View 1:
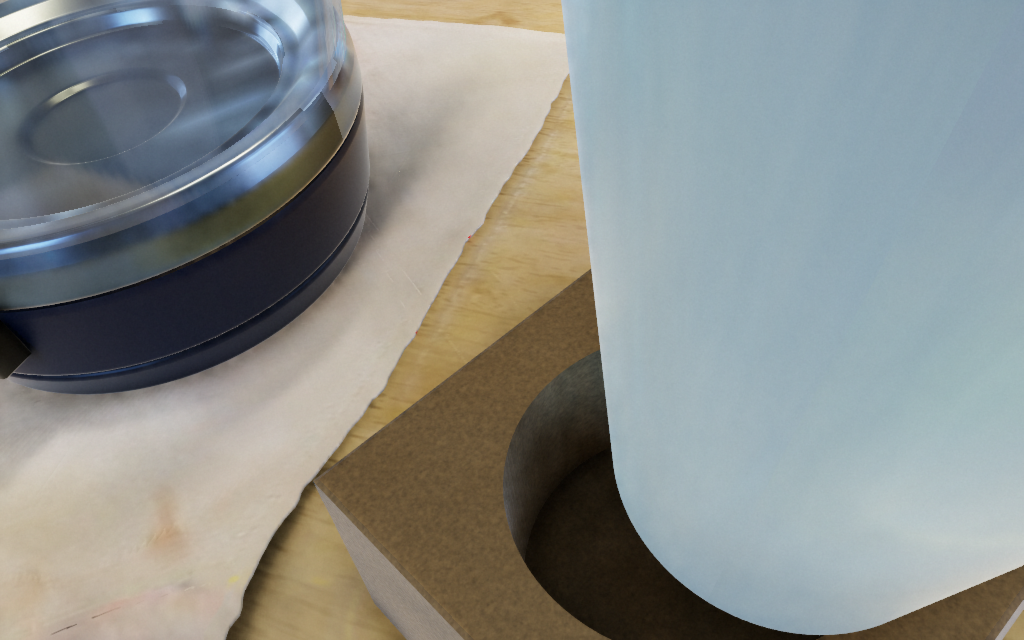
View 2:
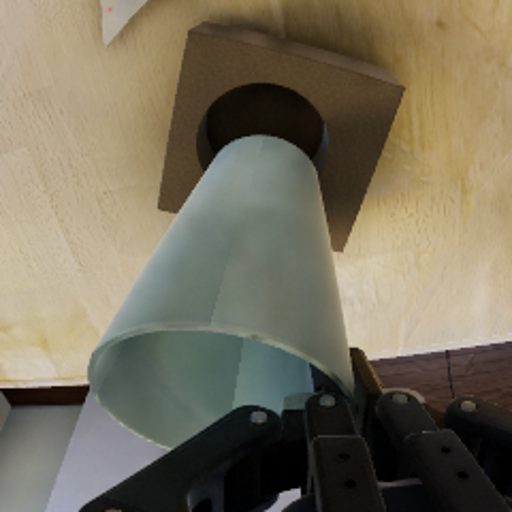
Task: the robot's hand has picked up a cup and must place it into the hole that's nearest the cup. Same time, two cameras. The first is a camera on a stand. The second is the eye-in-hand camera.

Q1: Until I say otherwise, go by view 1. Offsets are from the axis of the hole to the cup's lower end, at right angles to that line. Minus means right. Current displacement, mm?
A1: -14 mm
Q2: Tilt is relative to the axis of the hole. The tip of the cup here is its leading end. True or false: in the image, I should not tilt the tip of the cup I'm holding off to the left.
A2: True
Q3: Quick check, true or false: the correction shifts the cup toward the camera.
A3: False
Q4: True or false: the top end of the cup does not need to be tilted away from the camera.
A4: False
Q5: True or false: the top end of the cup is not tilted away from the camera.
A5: True
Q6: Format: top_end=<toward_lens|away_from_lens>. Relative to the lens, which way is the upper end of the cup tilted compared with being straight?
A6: top_end=toward_lens
